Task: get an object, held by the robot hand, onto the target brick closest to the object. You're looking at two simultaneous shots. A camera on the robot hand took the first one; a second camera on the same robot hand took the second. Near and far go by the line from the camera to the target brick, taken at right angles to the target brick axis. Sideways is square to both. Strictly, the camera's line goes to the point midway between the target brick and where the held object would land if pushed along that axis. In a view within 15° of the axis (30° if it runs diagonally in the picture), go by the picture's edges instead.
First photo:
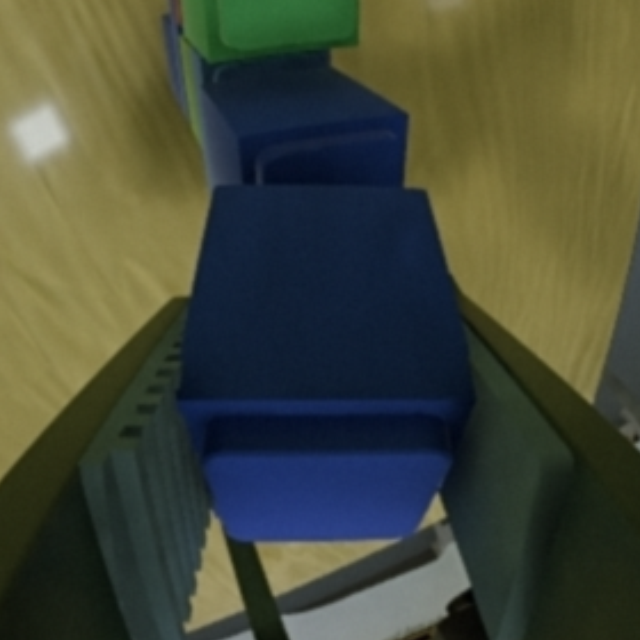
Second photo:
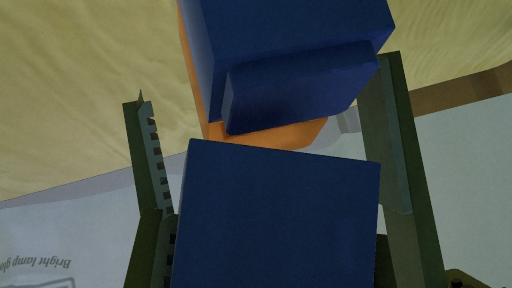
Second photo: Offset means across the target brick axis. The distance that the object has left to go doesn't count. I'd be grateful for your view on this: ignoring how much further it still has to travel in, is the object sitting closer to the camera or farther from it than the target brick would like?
farther
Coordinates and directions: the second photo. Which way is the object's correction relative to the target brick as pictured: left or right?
Right
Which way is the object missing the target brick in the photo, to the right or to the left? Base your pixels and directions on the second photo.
It's missing it to the left.
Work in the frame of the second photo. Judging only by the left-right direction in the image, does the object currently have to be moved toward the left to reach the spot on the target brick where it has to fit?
No
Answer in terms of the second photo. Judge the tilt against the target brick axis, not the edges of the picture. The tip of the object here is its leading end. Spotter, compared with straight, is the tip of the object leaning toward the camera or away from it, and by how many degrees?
Toward the camera, 2°
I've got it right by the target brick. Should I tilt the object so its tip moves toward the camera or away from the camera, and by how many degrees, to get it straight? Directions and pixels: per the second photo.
Tip away from the camera, 2°
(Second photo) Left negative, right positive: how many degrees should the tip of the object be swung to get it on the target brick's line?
-20°
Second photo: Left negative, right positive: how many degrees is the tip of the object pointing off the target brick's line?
20°
